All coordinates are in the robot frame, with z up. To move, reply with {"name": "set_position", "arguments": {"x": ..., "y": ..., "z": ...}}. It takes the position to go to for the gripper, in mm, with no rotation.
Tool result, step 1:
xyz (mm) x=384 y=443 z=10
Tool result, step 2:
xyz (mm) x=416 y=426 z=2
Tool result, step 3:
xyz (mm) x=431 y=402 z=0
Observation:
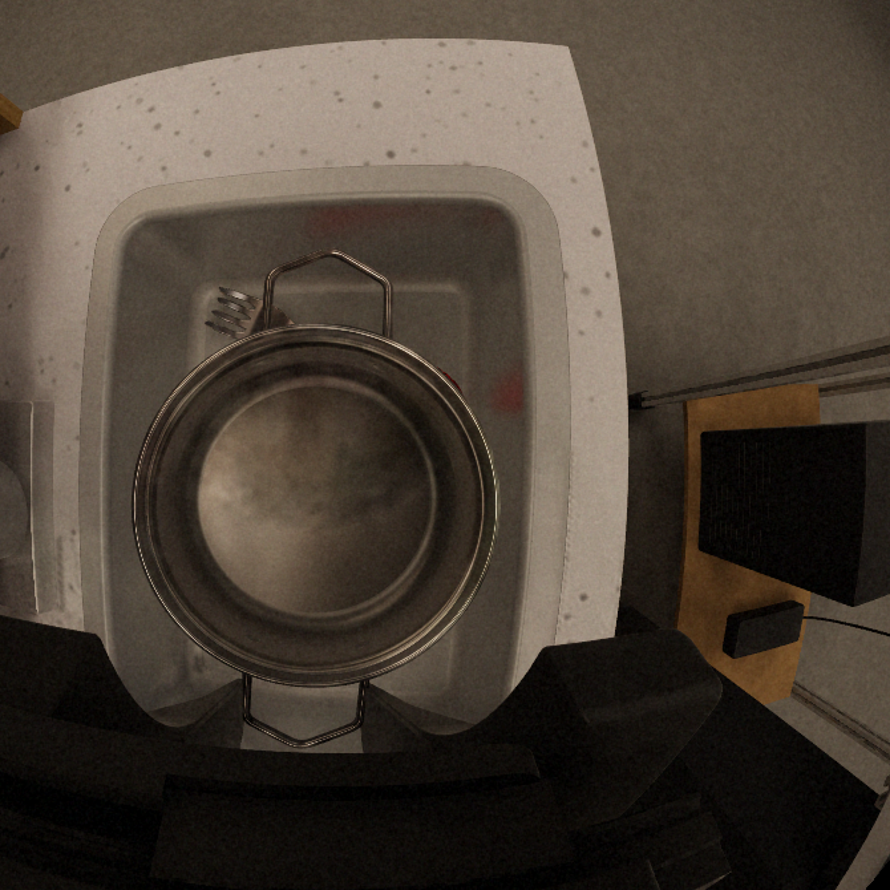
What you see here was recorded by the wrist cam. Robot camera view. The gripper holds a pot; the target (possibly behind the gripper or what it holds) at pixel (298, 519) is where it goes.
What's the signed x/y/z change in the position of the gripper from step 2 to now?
x=15 y=-24 z=-2

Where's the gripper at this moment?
x=431 y=402 z=0
